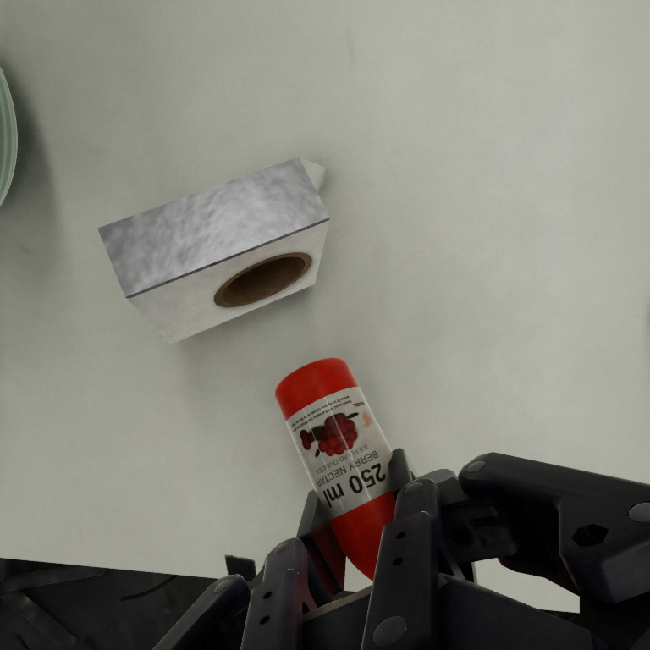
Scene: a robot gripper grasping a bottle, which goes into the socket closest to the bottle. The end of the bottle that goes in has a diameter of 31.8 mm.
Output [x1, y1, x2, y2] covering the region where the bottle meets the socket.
[130, 180, 530, 580]
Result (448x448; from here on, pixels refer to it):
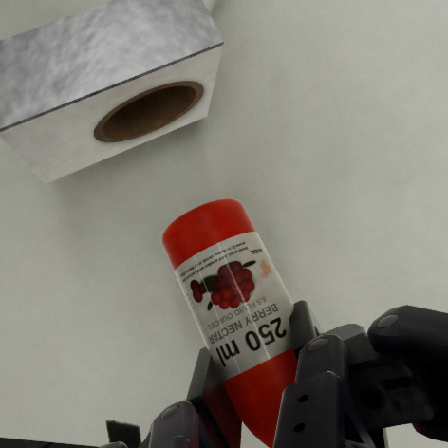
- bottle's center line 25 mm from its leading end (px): [229, 280]

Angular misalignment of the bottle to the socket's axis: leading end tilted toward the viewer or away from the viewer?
away

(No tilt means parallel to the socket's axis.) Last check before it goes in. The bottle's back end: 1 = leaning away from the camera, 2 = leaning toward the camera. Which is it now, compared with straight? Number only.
2
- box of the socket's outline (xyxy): [102, 85, 196, 138]
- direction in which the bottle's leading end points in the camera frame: [-0.42, -0.84, 0.34]
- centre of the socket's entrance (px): [150, 113]

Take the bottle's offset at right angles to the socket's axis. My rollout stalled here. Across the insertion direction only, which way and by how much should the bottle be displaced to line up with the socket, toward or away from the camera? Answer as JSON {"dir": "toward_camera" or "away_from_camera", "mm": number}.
{"dir": "toward_camera", "mm": 23.0}

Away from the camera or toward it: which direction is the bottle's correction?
Toward the camera.

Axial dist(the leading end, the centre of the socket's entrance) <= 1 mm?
no
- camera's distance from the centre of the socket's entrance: 17.4 cm
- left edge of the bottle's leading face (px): [161, 234]

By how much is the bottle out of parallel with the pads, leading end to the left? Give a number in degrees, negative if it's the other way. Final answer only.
2
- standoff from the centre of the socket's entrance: 35.0 mm
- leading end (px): [199, 216]
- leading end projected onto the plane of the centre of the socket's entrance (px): [159, 131]
